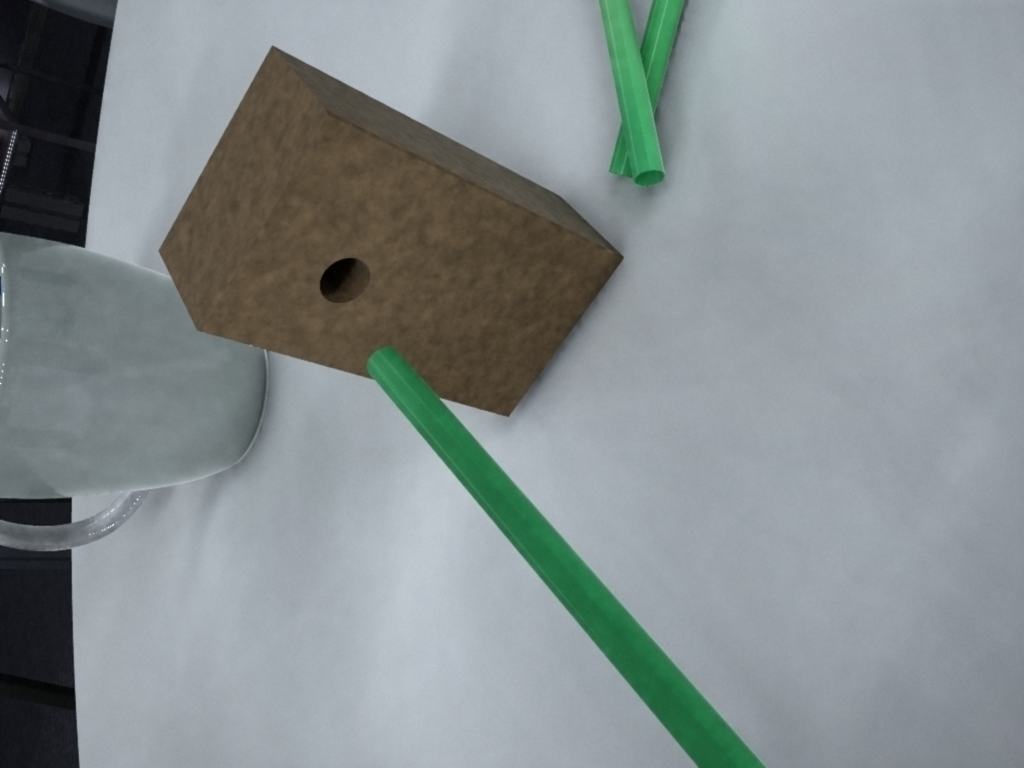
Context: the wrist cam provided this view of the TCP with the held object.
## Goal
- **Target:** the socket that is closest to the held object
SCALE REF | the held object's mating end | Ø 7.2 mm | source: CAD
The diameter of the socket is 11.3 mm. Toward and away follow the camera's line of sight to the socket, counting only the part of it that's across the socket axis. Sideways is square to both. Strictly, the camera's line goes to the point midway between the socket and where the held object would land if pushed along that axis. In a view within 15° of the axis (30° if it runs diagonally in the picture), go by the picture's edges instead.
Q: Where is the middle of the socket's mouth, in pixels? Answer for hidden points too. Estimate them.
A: [345, 280]
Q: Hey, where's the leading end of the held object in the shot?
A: [383, 361]
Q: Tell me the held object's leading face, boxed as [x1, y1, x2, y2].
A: [366, 346, 399, 376]
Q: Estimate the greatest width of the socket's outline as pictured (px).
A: 54 px
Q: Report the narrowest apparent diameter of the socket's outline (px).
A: 42 px
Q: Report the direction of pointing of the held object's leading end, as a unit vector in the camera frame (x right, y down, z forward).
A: [-0.55, -0.56, 0.62]
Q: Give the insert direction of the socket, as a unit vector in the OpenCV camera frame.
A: [-0.47, -0.60, 0.65]
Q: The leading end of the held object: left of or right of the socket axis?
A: left
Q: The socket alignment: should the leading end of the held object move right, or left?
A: right
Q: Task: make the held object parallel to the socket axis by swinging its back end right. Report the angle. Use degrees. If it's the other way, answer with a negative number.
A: -5
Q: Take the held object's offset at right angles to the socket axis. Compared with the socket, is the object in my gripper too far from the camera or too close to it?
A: It's too far from the camera.
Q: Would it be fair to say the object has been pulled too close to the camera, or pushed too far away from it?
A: pushed
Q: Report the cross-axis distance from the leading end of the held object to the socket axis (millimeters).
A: 5 mm
